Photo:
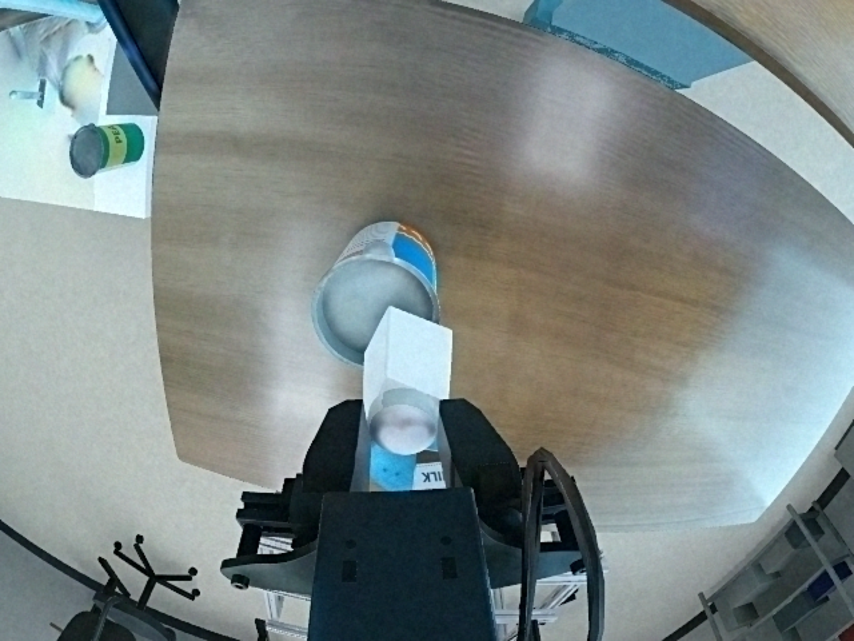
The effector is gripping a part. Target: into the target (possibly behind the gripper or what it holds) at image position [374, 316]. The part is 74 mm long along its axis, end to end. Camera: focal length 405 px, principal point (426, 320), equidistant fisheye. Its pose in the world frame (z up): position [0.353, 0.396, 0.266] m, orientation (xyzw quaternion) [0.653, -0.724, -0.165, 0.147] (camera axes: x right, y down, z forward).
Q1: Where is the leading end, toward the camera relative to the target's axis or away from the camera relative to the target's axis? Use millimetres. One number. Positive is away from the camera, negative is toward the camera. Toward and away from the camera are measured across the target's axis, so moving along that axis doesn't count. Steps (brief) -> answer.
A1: Leading end at (408, 342), target at (374, 316)
Gap along the axis ≈ 1.5 mm
Pushed straight in, it lands at (408, 341)
Its miss has a component of 18.1 px away from the camera
Scale that way ≈ 1.73 px/mm
Offset = 18.1 / 1.73 = 10.5 mm
Answer: 10.5
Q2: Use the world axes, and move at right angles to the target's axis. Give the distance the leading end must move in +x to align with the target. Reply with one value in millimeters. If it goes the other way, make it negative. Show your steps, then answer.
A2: Move right ≈ -19.6 mm, along [-0.30, -0.96, 0.00]
Move away from the camera ≈ -10.5 mm, along [-0.96, 0.30, 0.00]
x: -19.6 × -0.3 + -10.5 × -0.96 = 16.0 mm
Answer: 16.0
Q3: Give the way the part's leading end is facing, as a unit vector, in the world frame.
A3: [-0.01, 0.00, -1.00]
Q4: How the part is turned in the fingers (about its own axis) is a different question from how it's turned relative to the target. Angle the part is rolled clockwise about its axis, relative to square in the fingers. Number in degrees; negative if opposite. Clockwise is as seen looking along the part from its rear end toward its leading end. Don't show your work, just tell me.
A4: 27
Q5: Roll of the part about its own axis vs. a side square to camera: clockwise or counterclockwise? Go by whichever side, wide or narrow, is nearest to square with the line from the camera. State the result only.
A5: clockwise
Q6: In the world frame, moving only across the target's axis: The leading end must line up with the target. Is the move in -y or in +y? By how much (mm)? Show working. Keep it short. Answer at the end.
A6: Move right ≈ -19.6 mm, along [-0.30, -0.96, 0.00]
Move away from the camera ≈ -10.5 mm, along [-0.96, 0.30, 0.00]
y: -19.6 × -0.96 + -10.5 × 0.3 = 15.7 mm
Answer: +y, 15.7 mm
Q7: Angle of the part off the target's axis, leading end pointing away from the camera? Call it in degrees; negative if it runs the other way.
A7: 1
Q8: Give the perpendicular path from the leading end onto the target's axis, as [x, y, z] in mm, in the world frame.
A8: [15.8, 15.7, 0.0]
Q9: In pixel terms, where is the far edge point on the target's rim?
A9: (366, 366)
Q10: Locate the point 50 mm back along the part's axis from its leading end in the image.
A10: (403, 399)
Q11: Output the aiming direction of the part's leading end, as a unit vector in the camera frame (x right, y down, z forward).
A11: [0.00, -0.42, 0.91]
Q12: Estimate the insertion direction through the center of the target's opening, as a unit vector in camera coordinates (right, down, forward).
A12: [0.00, -0.43, 0.90]
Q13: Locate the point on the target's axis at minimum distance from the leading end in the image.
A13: (374, 318)
